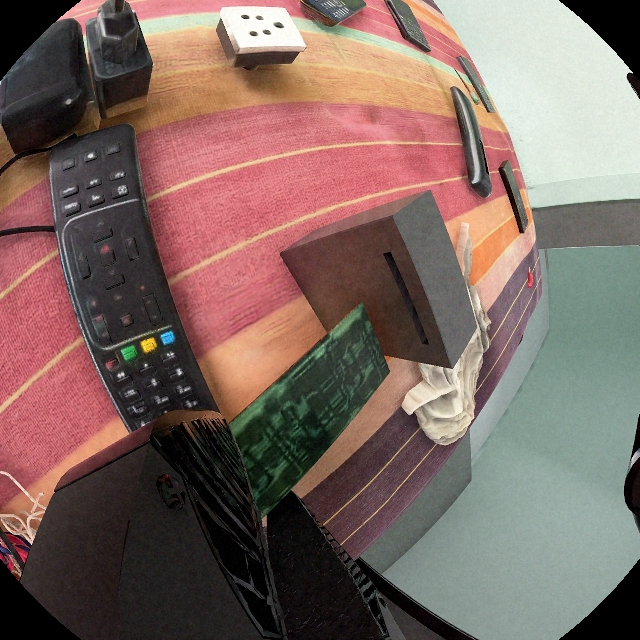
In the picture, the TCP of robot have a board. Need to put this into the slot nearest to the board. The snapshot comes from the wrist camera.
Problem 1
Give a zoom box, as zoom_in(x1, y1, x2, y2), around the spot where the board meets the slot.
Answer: zoom_in(170, 150, 530, 510)
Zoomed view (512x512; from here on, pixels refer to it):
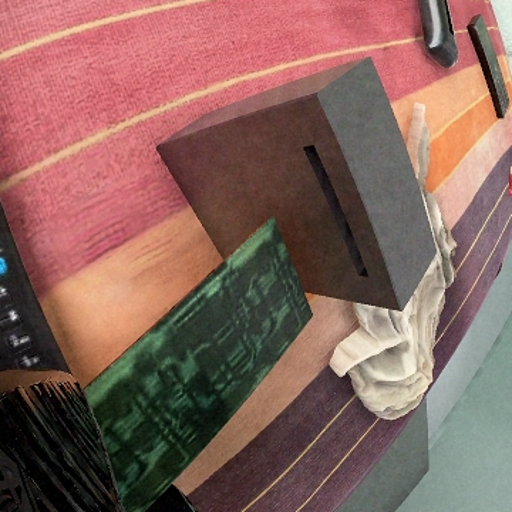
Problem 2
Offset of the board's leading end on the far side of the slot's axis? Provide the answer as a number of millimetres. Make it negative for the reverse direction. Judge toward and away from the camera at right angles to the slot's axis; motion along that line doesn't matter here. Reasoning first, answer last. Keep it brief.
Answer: Leading end at (294, 269), slot at (339, 216)
Gap along the axis ≈ 5.4 mm
Pushed straight in, it lands at (303, 258)
Its miss has a component of 54.9 px away from the camera
Scale that way ≈ 1.93 px/mm
Offset = 54.9 / 1.93 = 28.4 mm
So: 28.4
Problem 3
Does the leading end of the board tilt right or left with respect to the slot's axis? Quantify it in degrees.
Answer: Left, 1°
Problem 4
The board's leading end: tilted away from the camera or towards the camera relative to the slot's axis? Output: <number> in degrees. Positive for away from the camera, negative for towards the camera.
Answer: 8
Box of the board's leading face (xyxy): [270, 215, 313, 315]
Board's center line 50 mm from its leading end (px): (192, 381)
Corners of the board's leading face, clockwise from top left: (270, 215), (273, 215), (313, 315), (311, 315)
